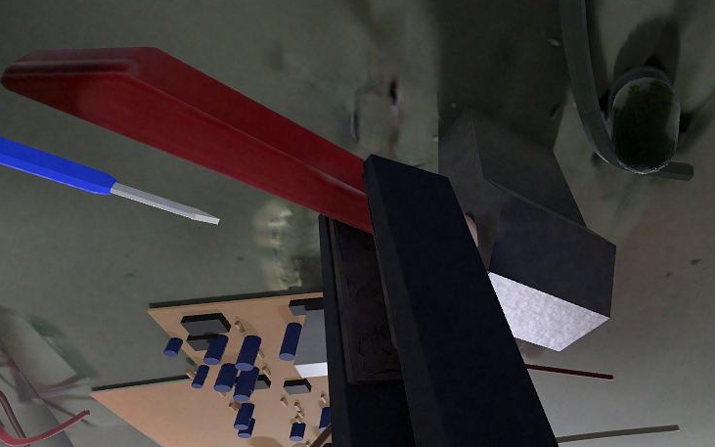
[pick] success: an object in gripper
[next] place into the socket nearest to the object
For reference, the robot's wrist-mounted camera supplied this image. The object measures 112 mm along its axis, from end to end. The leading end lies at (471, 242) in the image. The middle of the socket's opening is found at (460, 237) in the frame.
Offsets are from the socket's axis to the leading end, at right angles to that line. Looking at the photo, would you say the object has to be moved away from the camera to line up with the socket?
Yes
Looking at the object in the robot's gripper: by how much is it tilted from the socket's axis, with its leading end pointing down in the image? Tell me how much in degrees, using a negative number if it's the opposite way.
+1
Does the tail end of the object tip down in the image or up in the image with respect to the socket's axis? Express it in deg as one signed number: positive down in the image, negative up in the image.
-1
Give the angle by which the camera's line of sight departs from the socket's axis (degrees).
63
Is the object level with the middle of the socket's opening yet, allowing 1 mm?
Yes
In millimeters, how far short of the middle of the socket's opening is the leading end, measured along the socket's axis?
0.3 mm
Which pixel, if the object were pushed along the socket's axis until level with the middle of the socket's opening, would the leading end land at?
(472, 243)
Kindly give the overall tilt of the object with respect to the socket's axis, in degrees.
1
